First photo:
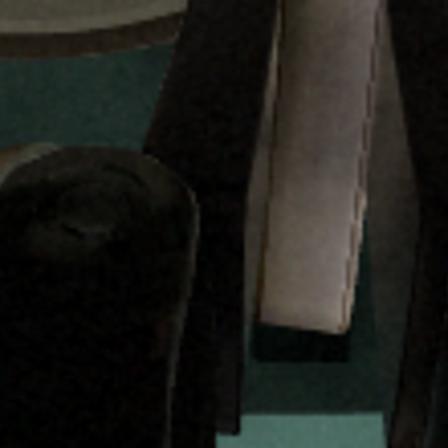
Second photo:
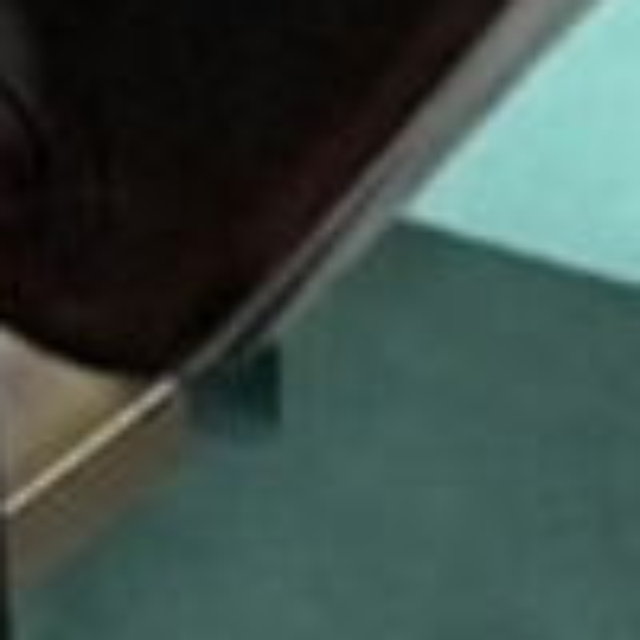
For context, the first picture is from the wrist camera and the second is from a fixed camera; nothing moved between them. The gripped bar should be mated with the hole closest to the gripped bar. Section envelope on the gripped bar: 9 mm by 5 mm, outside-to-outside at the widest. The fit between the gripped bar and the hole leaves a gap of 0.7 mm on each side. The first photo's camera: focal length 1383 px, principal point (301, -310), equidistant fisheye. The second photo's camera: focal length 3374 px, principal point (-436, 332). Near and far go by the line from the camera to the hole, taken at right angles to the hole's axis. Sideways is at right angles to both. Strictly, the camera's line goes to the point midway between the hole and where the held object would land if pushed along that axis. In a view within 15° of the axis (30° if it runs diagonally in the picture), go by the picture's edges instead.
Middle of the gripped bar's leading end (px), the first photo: (302, 315)
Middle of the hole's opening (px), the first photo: (303, 338)
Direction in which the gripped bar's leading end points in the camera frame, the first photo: [-0.07, 0.96, 0.26]
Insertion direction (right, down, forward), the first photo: [-0.05, 0.92, 0.39]
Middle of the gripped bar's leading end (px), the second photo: (103, 378)
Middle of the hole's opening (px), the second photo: (180, 360)
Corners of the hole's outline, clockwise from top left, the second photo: (82, 262), (279, 326), (281, 460), (87, 391)
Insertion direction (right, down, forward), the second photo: [0.73, -0.38, 0.57]
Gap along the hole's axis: 5 mm
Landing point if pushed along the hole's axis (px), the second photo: (186, 328)
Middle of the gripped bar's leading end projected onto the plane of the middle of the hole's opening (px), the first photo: (299, 350)
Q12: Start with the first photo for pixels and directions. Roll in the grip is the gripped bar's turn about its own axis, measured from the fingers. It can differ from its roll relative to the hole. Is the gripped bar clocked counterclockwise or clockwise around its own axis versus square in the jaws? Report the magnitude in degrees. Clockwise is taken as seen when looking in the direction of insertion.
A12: Clockwise, 6 deg
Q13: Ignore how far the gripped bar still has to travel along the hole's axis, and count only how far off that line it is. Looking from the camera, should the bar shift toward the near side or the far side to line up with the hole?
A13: Far side
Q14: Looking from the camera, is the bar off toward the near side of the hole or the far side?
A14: Near side
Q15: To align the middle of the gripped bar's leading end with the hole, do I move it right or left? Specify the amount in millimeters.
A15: 0 mm
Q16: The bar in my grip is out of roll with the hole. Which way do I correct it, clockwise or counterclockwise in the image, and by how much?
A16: Counterclockwise, by 11°.
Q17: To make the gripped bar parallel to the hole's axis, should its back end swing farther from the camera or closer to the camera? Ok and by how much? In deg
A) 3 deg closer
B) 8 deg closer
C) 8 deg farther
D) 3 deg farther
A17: B
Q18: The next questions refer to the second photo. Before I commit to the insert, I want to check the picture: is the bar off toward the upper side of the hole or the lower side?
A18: It's off toward the upper side in the picture.
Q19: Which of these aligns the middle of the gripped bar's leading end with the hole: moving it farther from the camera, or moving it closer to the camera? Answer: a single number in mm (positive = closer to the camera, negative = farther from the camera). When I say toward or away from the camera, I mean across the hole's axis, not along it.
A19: -1
